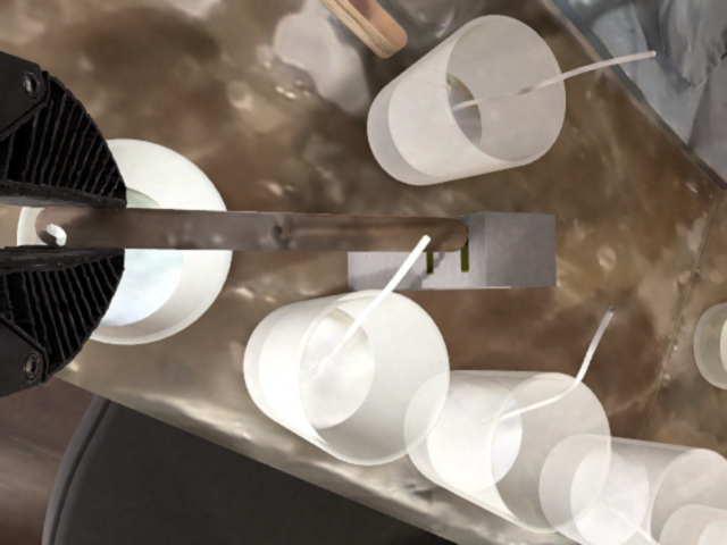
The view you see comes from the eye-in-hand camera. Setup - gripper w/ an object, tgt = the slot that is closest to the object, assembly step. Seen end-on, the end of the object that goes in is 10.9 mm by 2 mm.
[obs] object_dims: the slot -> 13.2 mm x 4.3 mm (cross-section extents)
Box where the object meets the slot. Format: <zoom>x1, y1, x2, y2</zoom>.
<zoom>350, 170, 490, 310</zoom>
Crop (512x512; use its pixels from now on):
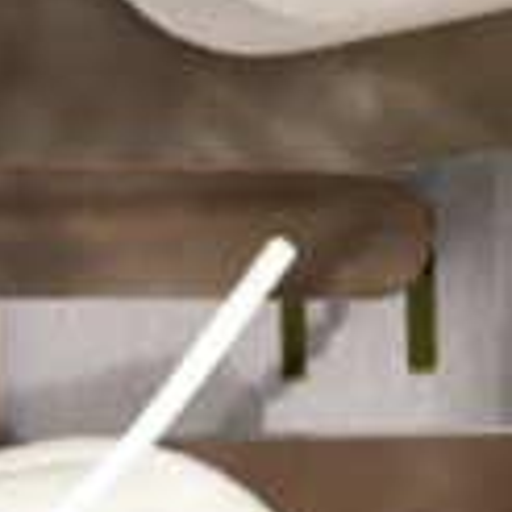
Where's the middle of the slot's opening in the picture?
[420, 289]
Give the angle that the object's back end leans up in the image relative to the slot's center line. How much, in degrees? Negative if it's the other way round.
-0.4
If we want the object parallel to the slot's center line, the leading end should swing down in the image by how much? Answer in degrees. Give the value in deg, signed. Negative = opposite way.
+0.4
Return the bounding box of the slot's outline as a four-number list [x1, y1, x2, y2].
[405, 212, 435, 366]
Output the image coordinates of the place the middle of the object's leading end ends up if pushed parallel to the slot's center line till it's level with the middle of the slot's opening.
[442, 237]
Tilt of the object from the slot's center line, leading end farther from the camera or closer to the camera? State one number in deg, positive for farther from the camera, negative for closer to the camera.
-4.2
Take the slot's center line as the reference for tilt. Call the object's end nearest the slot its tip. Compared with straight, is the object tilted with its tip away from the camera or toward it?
It's tilted with its tip toward the camera.
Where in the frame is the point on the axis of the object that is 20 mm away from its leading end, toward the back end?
[215, 232]
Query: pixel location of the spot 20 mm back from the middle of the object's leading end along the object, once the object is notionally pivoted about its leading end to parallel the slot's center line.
[224, 230]
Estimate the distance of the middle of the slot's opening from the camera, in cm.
23.0 cm
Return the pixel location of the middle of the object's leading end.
[428, 237]
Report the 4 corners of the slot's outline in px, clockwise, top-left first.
[405, 216], [432, 212], [435, 364], [408, 366]
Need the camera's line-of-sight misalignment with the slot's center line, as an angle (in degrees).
56.6
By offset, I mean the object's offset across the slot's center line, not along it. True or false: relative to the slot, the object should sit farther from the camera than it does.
True
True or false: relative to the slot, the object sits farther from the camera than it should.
False
